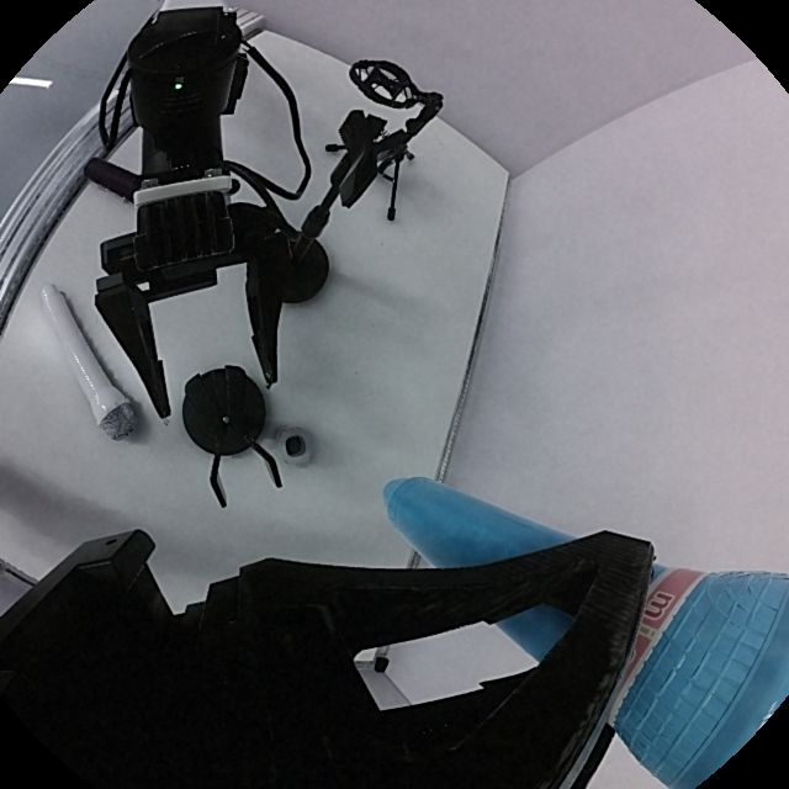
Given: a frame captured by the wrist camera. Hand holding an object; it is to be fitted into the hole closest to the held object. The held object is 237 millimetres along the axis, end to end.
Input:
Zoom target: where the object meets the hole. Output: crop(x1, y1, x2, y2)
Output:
crop(240, 320, 570, 650)
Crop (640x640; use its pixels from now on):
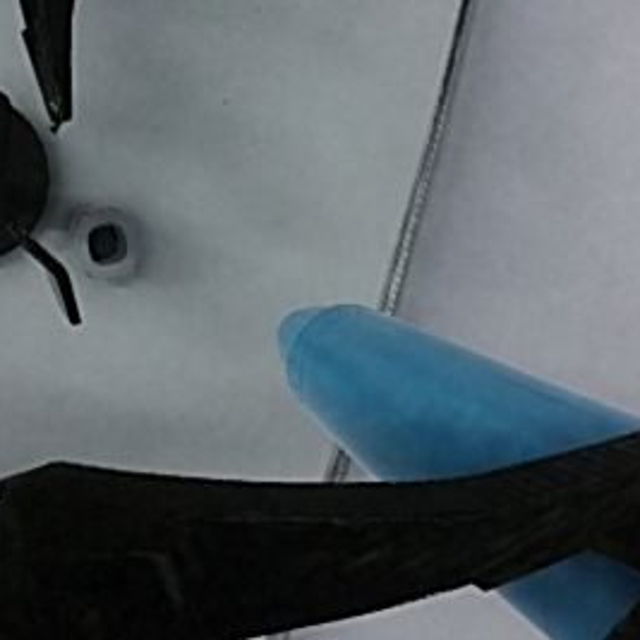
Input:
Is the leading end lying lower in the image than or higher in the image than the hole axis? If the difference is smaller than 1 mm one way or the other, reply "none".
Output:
lower
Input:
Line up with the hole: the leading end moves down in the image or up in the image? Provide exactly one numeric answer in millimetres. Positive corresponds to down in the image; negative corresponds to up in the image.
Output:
-7
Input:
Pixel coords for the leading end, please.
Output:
(300, 332)
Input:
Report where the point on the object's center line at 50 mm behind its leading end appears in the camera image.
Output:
(365, 377)
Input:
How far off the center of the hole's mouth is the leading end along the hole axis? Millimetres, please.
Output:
Unclear when looking along the axis: roughly 230 to 274 mm. A look from the side would settle it.
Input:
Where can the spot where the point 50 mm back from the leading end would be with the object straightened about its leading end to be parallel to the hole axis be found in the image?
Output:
(395, 368)
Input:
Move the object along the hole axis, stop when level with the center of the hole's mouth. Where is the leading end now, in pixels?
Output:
(123, 256)
